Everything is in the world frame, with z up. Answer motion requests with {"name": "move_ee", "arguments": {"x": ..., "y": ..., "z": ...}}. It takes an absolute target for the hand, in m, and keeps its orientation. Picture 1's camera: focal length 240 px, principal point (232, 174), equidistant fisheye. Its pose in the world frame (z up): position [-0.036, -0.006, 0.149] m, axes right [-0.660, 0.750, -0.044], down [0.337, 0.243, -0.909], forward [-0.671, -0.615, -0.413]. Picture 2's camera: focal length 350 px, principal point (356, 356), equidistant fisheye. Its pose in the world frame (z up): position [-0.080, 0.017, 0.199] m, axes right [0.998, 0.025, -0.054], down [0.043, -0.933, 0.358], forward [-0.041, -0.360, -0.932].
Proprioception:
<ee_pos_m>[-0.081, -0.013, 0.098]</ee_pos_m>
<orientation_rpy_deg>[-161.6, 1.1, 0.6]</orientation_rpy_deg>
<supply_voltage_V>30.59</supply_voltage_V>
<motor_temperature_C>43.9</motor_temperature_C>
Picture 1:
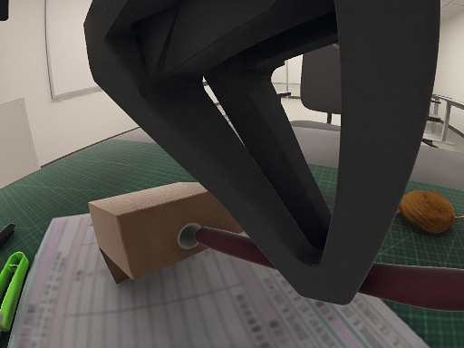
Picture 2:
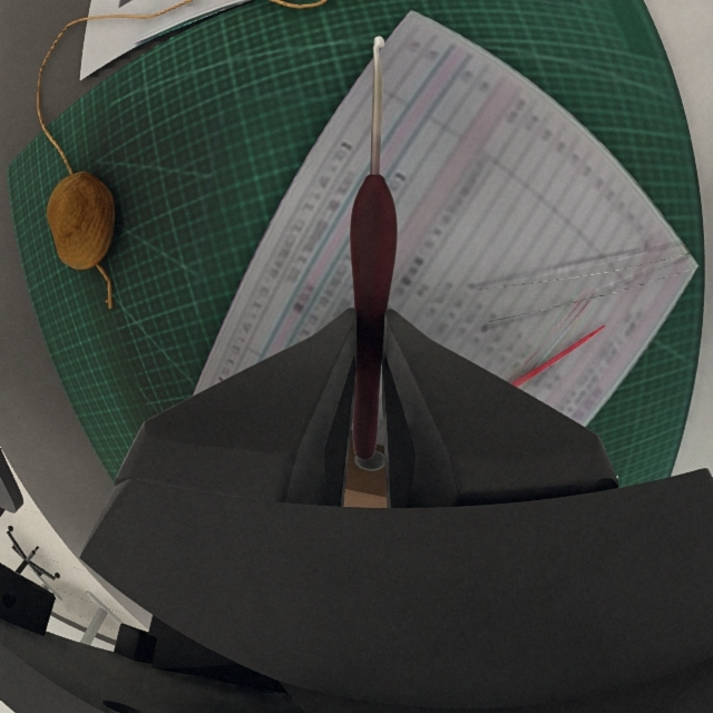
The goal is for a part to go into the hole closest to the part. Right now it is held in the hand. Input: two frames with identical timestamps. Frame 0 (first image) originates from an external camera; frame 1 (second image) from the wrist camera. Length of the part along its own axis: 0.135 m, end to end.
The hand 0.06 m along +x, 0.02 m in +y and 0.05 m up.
{"name": "move_ee", "arguments": {"x": -0.021, "y": 0.007, "z": 0.148}}
